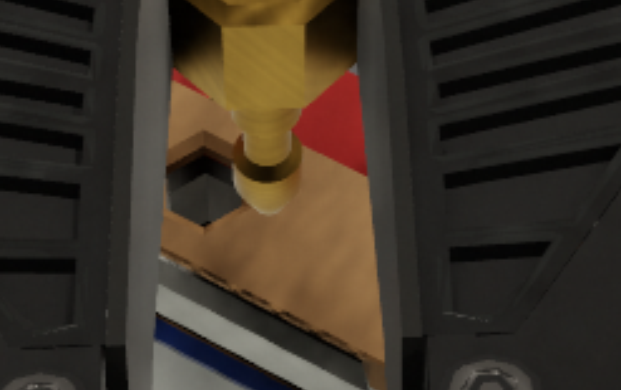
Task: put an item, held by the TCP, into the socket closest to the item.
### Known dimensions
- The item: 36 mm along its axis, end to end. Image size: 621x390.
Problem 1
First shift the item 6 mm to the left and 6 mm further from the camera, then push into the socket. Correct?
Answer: Not yet. Tilt the item's back end 9° nearer to the camera, pivoting on its bottom. Then make that move, and push it straight in.
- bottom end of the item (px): (268, 203)
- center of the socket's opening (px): (203, 181)
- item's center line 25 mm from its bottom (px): (264, 29)
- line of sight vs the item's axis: 33°
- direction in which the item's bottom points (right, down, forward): [-0.01, 0.71, 0.70]
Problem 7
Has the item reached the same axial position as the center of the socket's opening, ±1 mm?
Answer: no
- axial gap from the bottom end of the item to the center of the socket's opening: 8 mm
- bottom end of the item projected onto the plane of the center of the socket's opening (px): (270, 241)
